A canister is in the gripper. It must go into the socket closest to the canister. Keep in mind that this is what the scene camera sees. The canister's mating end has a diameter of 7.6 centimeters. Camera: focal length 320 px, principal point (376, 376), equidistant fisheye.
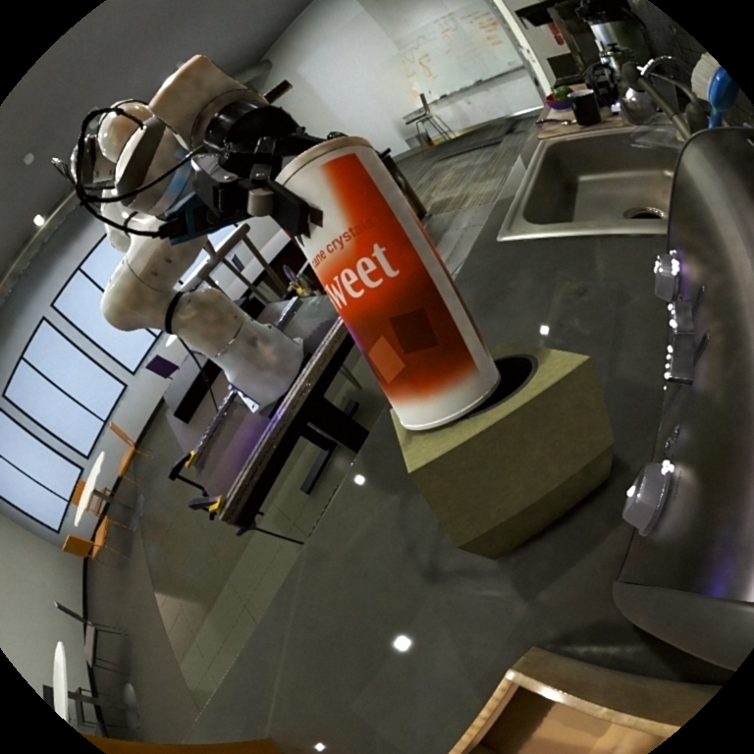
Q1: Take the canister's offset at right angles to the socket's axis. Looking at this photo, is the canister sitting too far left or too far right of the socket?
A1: It's sitting too far left.
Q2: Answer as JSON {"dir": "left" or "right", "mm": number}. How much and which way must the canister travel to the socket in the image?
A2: {"dir": "right", "mm": 22.9}
